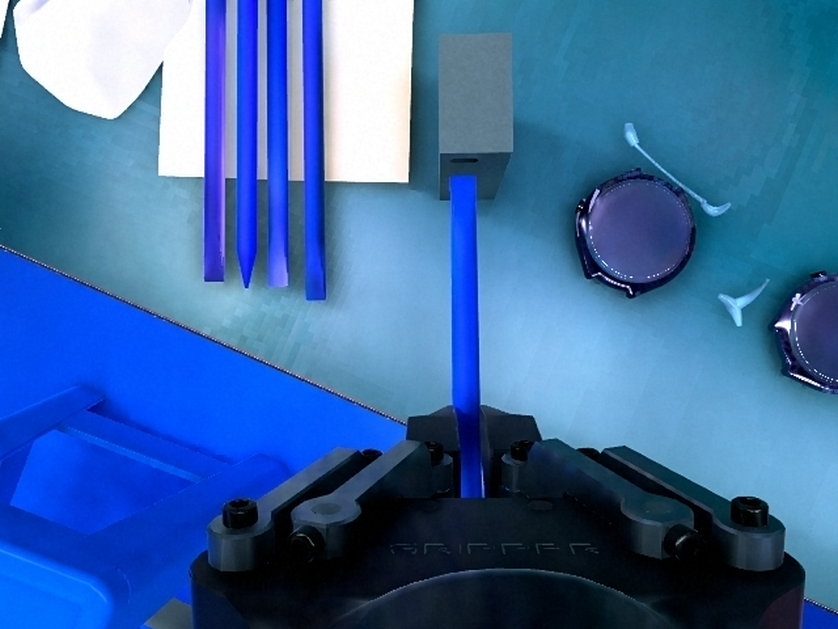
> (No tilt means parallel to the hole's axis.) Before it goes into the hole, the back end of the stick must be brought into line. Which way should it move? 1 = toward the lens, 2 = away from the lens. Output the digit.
2

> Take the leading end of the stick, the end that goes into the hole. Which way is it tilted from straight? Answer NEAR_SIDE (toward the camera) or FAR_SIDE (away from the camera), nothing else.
FAR_SIDE

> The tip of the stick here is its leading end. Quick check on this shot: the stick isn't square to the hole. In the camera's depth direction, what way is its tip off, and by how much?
Away from the camera, 13.3°
